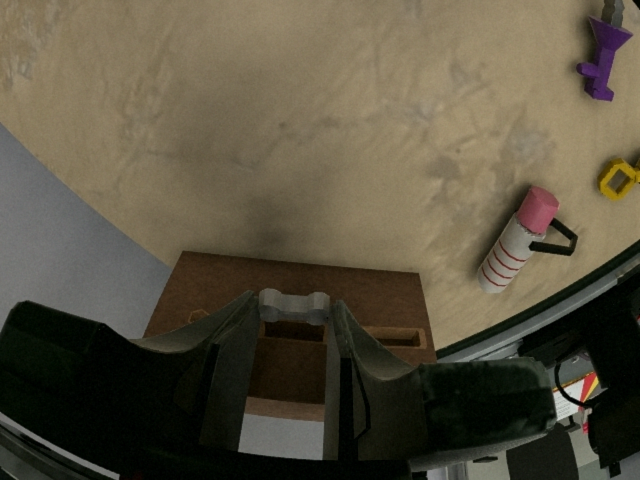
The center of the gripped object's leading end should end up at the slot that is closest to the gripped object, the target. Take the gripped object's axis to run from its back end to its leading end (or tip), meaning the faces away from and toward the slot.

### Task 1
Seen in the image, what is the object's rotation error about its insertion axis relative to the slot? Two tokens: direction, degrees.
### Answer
anticlockwise 2
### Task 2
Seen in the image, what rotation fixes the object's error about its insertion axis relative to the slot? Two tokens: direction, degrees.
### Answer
clockwise 2
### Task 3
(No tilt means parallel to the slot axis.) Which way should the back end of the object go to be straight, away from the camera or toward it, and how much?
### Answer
Away from the camera, 10 degrees.
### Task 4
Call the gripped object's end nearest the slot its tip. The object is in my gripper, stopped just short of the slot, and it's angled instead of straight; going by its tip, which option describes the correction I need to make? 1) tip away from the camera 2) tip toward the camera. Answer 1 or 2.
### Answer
2
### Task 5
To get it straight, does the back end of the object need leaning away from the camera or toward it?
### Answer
Away from the camera
